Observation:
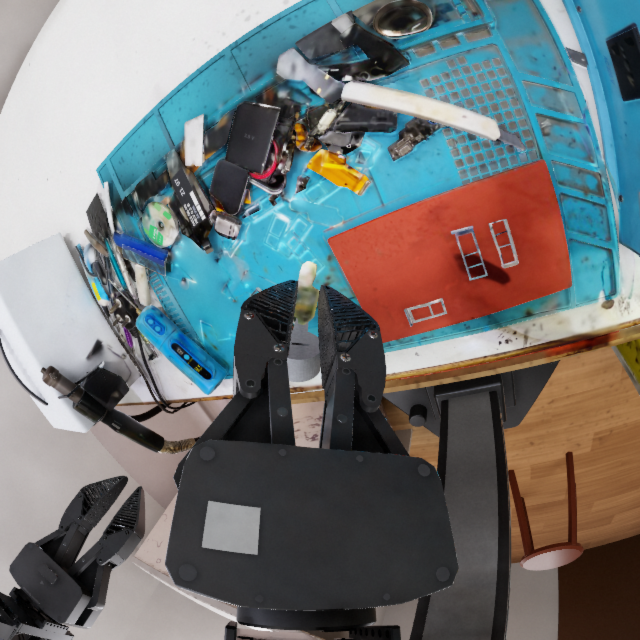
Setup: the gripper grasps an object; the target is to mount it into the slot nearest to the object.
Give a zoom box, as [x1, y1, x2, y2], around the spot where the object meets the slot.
[220, 220, 380, 380]
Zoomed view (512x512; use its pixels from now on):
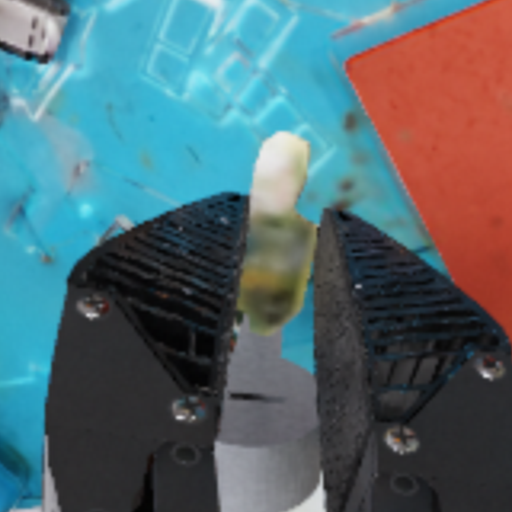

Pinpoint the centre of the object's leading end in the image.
(263,335)

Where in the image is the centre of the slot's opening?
(249,396)

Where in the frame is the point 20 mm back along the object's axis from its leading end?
(269,249)

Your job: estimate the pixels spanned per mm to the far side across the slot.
2.7

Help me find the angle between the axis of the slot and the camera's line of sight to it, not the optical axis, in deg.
53

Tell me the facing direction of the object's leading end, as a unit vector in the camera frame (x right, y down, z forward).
[-0.09, 0.86, 0.50]

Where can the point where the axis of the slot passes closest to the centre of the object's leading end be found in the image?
(253,325)

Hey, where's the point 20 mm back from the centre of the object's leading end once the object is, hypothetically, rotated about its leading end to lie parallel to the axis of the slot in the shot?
(269,251)

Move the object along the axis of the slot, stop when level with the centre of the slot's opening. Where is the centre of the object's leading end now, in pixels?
(259,406)

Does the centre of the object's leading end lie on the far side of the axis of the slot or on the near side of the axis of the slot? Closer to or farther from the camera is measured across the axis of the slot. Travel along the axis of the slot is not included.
Near side

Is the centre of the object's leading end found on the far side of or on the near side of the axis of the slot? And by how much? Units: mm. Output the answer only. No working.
3 mm to the near side

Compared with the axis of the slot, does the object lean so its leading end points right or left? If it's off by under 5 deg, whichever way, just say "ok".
ok

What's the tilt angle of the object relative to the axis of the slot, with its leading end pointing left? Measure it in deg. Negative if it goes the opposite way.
0

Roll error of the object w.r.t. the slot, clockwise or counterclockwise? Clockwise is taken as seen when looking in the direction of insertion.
Counterclockwise

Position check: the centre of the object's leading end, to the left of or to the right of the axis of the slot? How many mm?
2 mm right

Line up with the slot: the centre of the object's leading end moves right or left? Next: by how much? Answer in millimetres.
2 mm left

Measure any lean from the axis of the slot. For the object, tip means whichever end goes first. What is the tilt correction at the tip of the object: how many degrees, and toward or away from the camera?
3° away from the camera
